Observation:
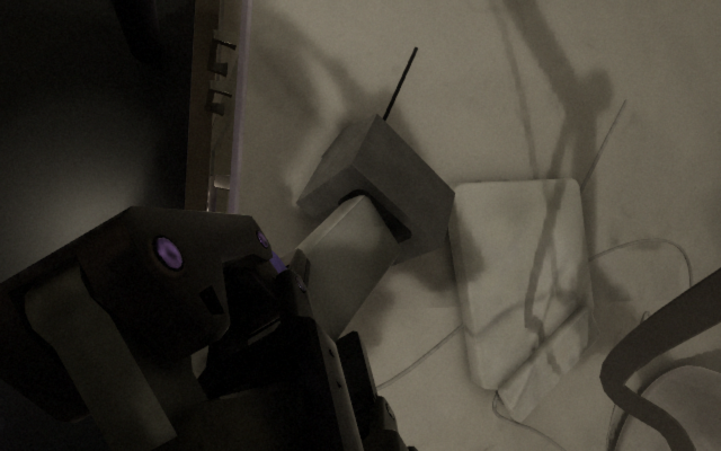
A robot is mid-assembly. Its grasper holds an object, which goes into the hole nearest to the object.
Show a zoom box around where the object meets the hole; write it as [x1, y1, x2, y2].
[250, 130, 450, 330]
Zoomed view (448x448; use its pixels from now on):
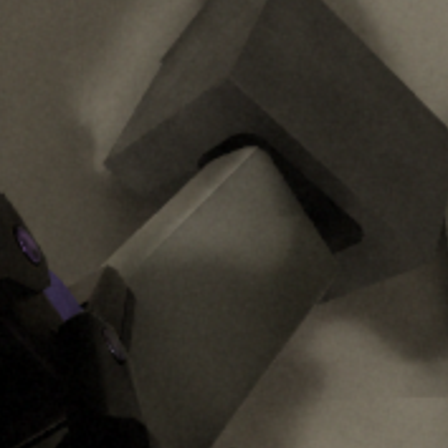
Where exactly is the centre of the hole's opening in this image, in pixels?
[280, 199]
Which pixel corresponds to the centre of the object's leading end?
[279, 212]
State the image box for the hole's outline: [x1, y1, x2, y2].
[188, 125, 373, 264]
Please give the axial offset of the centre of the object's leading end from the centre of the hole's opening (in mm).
5 mm
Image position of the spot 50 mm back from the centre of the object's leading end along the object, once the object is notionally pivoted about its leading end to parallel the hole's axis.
[212, 383]
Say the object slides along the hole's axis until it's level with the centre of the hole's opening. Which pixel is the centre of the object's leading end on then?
[285, 197]
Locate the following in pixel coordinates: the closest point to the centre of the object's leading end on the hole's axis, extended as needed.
[275, 214]
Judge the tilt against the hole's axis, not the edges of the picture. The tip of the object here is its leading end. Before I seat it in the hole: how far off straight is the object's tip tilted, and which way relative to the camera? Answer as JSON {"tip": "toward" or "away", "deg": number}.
{"tip": "away", "deg": 6}
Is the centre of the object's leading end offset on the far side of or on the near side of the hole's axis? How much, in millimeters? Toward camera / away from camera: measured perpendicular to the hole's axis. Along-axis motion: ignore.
Near side, 2 mm
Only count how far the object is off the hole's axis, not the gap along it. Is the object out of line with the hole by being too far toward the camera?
Yes
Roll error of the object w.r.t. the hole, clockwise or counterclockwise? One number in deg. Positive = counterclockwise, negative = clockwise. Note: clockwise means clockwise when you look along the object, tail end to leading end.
-7
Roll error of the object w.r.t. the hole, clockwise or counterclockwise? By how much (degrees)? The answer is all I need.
Clockwise, 7°
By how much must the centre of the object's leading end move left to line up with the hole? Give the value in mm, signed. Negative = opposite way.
1
